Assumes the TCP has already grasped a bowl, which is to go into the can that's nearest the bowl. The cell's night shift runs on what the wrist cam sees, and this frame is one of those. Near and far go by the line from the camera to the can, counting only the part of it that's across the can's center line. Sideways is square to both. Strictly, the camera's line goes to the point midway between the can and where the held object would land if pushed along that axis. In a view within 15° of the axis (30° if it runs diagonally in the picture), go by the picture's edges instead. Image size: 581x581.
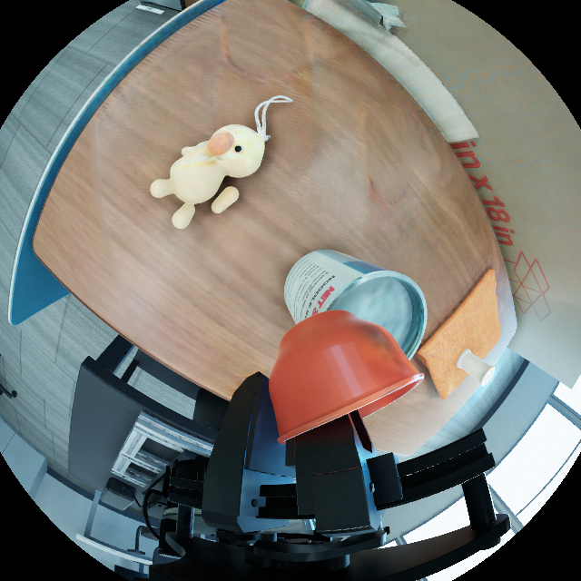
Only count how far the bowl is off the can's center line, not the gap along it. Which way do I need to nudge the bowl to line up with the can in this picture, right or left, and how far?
Right, 16.7 mm
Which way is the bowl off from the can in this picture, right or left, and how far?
Left, 16.7 mm
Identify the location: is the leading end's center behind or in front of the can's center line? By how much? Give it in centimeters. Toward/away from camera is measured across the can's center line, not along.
in front, 3.36 cm
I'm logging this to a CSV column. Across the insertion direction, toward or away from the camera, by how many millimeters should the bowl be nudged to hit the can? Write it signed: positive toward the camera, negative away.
-33.6
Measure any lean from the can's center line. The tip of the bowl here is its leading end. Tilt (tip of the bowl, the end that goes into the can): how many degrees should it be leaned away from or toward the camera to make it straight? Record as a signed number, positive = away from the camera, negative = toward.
28°
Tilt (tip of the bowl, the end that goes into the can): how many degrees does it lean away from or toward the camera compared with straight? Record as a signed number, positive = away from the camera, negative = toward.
-28°
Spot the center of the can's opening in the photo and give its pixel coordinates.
(377, 338)
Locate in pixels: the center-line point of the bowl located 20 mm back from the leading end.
(339, 383)
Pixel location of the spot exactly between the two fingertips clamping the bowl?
(290, 380)
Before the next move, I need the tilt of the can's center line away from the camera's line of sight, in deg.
44°
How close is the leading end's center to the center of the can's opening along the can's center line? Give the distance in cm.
1.23 cm
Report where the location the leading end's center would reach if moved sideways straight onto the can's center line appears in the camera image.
(391, 351)
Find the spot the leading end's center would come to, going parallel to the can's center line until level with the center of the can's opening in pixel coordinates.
(307, 319)
